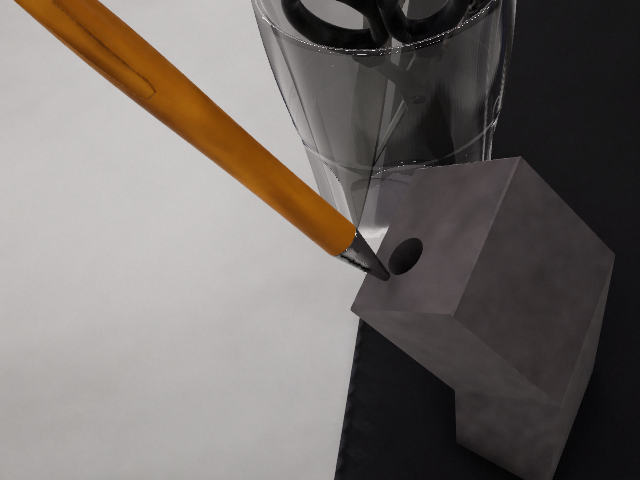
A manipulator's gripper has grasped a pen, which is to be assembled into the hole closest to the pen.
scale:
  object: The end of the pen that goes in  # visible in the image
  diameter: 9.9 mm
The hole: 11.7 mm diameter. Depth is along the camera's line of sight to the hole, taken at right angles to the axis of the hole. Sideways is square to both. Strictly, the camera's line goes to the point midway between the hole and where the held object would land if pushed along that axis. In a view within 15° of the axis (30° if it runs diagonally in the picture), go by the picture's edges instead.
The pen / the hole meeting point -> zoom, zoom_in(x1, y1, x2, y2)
zoom_in(250, 180, 450, 380)
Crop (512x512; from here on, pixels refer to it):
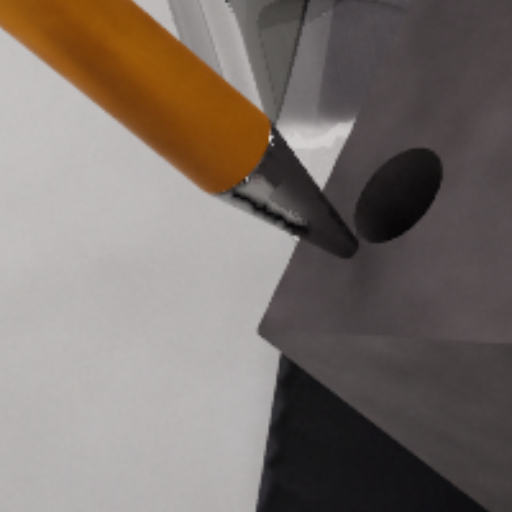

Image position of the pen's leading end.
(351, 250)

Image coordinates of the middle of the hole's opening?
(397, 195)

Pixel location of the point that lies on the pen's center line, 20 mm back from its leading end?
(221, 143)

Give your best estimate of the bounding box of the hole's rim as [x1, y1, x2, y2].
[354, 147, 442, 243]

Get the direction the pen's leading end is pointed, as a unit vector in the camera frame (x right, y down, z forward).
[0.67, 0.55, 0.49]

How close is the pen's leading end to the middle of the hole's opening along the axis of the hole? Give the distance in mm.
1.8 mm

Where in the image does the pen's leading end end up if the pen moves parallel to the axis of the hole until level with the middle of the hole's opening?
(362, 259)

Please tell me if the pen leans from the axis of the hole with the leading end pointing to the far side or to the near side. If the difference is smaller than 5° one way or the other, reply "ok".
ok
